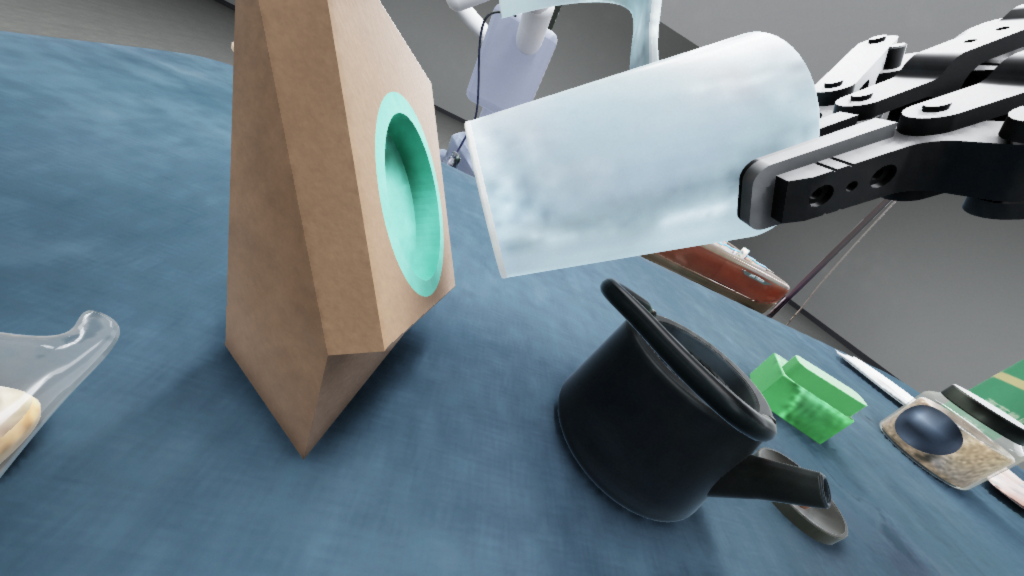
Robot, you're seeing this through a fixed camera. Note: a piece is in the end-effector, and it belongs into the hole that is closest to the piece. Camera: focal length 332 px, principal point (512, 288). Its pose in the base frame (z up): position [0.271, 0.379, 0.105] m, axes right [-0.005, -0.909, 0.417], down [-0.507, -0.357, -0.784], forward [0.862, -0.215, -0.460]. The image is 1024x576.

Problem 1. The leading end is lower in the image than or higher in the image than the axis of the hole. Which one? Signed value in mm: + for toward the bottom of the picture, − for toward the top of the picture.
4

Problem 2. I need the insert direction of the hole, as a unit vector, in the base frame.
[0.00, 0.87, -0.50]

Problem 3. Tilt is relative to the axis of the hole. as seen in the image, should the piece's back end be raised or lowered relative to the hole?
it should be lowered.

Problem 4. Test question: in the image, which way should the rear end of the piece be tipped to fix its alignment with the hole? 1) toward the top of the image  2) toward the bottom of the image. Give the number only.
2

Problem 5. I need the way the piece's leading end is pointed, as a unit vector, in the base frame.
[-0.11, 0.80, -0.59]

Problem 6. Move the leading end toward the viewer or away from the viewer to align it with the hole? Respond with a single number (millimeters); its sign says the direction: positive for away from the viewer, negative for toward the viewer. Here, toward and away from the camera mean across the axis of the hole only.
-1

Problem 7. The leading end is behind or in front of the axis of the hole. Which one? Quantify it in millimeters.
1 mm behind

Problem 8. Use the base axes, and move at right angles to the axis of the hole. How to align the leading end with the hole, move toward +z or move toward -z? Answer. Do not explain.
+z

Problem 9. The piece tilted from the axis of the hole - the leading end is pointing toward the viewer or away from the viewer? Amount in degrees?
4.3° toward

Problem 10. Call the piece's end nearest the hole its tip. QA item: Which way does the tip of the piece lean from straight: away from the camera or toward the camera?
The tip leans 4.3° toward the camera.

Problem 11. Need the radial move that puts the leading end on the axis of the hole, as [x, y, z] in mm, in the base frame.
[-0.4, 1.9, 3.4]

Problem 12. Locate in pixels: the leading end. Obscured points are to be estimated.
(484, 205)

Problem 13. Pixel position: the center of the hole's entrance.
(418, 201)

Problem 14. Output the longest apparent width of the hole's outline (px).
169

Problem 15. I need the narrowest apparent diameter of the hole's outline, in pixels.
48

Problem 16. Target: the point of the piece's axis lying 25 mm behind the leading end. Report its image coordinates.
(543, 191)

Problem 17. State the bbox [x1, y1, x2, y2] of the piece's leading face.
[463, 122, 502, 279]

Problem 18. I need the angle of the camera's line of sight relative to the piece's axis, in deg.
88.5

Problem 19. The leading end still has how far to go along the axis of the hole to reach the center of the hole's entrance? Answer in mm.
26 mm

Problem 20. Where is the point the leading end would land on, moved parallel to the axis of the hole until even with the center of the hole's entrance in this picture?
(421, 210)

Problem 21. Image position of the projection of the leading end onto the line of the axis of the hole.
(483, 195)
